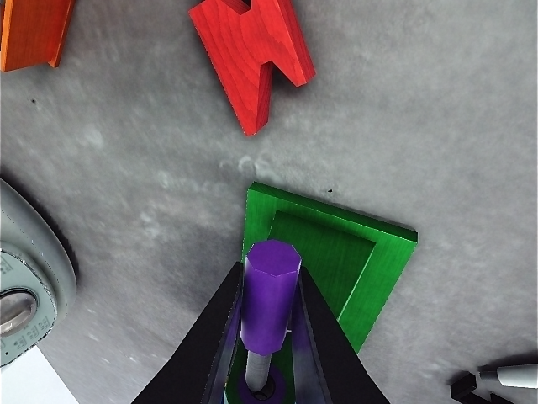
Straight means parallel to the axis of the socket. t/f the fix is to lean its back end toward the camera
true

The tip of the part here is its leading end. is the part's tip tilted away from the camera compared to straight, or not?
no

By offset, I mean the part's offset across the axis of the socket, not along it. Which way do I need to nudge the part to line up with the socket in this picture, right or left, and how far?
Right, 2.6 mm

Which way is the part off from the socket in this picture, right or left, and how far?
Left, 2.6 mm
